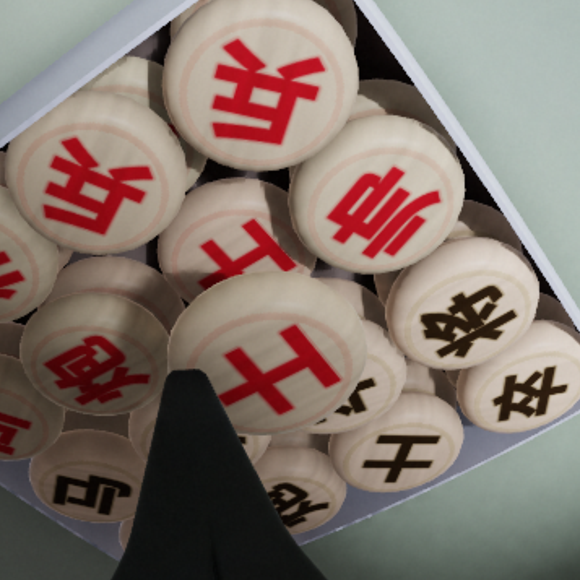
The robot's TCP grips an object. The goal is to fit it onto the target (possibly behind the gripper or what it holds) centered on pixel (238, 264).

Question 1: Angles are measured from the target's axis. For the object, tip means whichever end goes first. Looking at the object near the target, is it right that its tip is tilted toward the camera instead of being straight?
No
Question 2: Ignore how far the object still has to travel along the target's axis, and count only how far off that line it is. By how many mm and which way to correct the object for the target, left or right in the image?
3 mm left
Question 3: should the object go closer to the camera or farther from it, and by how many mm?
farther from the camera, 5 mm
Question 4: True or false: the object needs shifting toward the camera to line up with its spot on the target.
False
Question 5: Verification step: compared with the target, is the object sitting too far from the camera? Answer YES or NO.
NO
